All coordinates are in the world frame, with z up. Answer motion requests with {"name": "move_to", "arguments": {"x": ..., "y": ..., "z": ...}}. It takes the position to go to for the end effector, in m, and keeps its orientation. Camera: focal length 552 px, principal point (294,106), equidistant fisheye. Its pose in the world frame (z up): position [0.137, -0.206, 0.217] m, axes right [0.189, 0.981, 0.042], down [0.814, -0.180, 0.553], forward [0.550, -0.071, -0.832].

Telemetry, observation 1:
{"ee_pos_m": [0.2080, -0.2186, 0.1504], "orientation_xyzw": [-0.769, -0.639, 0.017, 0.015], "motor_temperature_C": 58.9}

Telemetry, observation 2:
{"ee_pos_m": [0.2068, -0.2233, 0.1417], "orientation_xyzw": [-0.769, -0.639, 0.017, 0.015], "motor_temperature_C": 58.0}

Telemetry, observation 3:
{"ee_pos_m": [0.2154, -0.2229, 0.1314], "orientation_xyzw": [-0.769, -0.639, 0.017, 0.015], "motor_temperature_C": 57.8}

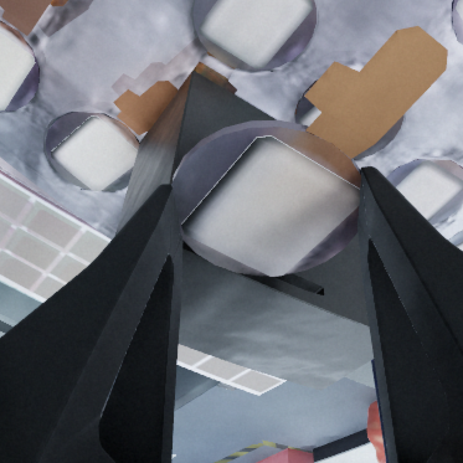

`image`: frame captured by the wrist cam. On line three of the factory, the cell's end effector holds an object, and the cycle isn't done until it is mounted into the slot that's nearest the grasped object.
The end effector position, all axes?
[0.2154, -0.2229, 0.1314]
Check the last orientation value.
[-0.769, -0.639, 0.017, 0.015]
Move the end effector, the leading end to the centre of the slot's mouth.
{"name": "move_to", "arguments": {"x": 0.2331, "y": -0.2162, "z": 0.1194}}
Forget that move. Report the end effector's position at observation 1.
[0.2080, -0.2186, 0.1504]
